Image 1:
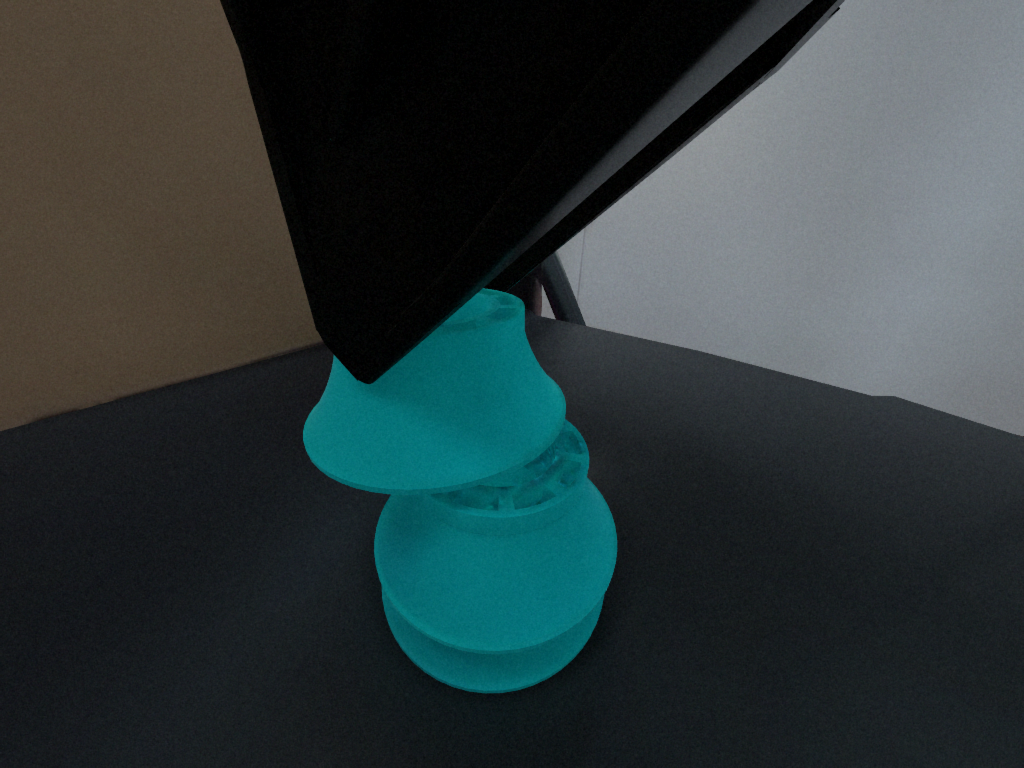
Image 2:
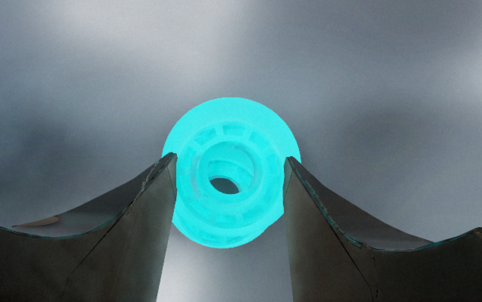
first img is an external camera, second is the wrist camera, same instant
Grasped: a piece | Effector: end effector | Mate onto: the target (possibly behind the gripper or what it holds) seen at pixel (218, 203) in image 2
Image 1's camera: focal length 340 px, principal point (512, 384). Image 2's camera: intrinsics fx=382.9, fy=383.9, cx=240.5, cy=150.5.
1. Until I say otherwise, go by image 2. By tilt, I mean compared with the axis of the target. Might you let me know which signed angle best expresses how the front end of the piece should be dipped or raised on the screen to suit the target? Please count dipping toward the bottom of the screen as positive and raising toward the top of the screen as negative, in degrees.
-3°
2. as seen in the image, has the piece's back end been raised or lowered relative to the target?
it's been raised.
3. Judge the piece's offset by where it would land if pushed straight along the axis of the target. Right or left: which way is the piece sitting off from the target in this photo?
right
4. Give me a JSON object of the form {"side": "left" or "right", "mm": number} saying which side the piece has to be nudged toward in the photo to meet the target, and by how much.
{"side": "left", "mm": 5.9}
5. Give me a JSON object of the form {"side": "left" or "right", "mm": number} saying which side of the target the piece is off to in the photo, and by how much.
{"side": "right", "mm": 5.9}
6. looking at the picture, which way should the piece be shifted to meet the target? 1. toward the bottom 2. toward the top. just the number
1
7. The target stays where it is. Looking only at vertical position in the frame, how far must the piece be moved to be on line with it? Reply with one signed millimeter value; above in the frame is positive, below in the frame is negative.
-17.5 mm
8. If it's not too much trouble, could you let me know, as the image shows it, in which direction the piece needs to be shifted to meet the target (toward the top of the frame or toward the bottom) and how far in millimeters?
Toward the bottom of the frame, 17.5 mm
